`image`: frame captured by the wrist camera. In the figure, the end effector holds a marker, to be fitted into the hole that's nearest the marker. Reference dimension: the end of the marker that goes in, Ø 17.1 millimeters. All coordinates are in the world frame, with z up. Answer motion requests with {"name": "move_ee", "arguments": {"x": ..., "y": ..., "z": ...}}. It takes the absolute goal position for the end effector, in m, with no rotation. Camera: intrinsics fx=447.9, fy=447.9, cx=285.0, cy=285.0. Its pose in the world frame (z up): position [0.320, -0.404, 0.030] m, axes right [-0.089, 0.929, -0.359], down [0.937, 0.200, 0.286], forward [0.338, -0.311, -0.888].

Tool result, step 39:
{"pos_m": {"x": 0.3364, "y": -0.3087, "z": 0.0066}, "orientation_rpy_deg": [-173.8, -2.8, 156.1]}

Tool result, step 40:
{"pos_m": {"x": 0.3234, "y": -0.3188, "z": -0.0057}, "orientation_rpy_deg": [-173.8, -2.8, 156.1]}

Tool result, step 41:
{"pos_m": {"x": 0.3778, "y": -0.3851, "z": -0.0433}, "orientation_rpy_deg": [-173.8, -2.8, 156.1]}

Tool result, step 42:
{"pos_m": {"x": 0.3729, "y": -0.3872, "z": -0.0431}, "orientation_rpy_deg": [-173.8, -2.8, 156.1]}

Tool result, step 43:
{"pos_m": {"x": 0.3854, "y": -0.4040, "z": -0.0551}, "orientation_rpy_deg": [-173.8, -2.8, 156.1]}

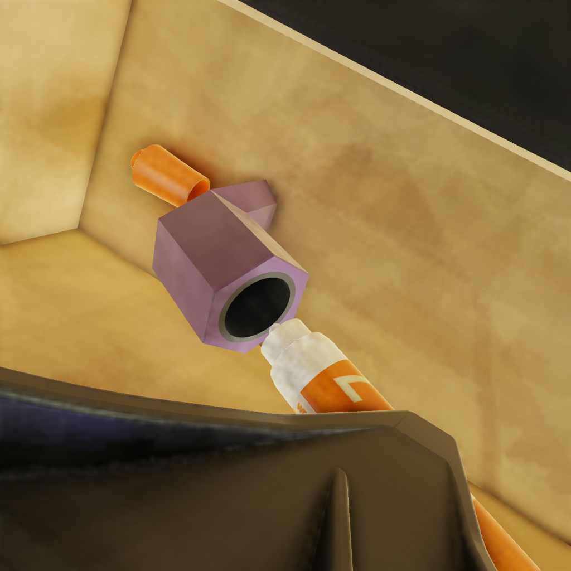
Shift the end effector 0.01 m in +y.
{"name": "move_ee", "arguments": {"x": 0.3854, "y": -0.3940, "z": -0.0551}}
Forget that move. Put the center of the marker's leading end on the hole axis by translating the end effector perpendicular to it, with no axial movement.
{"name": "move_ee", "arguments": {"x": 0.3886, "y": -0.4032, "z": -0.0584}}
